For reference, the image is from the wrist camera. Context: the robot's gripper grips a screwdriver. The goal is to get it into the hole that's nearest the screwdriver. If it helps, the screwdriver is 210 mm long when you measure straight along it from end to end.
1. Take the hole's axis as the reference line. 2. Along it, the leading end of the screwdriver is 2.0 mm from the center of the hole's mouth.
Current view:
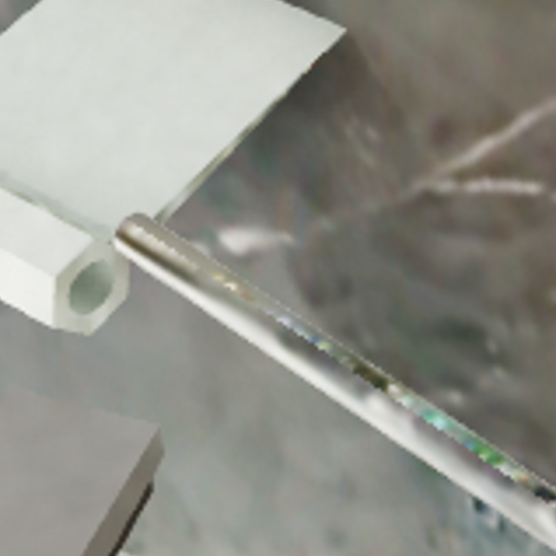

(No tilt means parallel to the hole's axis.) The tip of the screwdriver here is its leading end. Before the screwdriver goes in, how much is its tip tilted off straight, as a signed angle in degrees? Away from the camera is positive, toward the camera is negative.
-3.5°
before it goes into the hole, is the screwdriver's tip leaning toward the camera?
yes
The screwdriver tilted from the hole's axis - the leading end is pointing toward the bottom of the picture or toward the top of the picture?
up
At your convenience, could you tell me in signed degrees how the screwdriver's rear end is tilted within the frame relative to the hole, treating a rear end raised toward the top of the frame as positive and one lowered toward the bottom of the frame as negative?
-6.0°
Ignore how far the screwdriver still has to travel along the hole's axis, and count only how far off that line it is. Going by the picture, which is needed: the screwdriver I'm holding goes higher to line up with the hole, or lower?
lower
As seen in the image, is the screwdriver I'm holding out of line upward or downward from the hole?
upward
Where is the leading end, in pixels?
(128, 229)
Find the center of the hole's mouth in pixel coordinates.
(91, 287)
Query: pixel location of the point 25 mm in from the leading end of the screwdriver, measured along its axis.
(285, 339)
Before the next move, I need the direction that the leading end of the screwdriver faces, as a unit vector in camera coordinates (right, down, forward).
[-0.79, -0.51, 0.33]
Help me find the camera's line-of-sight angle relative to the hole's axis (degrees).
50.7 deg
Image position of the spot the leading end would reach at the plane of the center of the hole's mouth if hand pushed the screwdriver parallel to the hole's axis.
(116, 223)
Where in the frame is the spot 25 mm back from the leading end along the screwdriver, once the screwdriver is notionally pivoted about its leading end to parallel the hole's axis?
(292, 315)
